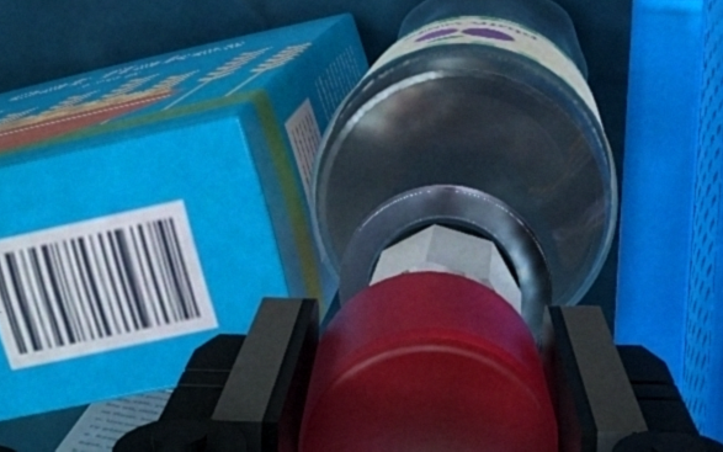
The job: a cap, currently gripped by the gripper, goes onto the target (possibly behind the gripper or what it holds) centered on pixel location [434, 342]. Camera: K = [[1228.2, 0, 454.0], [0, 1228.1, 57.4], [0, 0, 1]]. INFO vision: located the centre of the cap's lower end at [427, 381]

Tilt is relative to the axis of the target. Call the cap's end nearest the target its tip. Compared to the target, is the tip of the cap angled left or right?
Left.
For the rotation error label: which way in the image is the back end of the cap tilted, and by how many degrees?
Right, 5°
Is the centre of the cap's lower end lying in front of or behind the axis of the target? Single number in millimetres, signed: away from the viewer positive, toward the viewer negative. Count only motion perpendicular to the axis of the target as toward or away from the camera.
-2.0
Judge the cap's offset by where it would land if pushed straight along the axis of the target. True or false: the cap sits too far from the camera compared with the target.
False
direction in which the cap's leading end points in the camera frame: [-0.03, -0.16, 0.99]
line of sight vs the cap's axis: 24°
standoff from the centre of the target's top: 17.5 mm
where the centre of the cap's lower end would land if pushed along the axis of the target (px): [437, 329]
